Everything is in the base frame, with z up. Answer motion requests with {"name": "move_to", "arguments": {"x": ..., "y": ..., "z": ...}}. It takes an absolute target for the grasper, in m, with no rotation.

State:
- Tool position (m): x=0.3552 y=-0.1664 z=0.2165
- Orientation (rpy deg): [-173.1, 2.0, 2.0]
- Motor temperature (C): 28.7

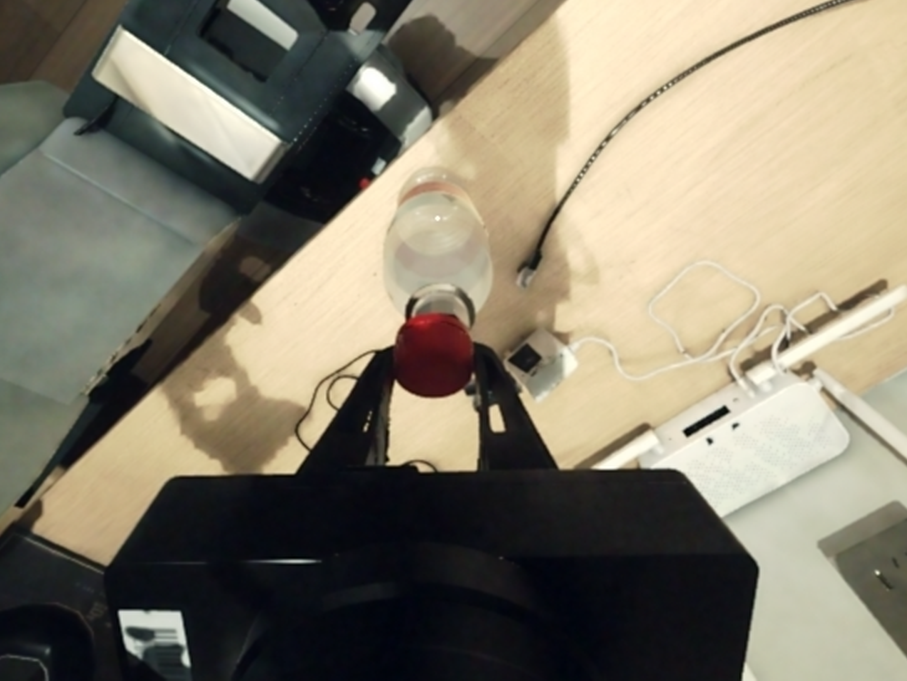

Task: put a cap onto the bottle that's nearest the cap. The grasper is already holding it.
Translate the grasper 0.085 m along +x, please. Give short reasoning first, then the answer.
Now at x=0.3552 y=-0.1664 z=0.2165
Move by x=0.0850 y=0.0000 z=0.0000
x: 0.3552 + 0.0850 = 0.4402
y: -0.1664 + 0.0000 = -0.1664
z: 0.2165 + 0.0000 = 0.2165
Answer: {"name": "move_to", "arguments": {"x": 0.4402, "y": -0.1664, "z": 0.2165}}

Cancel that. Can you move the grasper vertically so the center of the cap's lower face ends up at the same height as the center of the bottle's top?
{"name": "move_to", "arguments": {"x": 0.3552, "y": -0.1664, "z": 0.2092}}
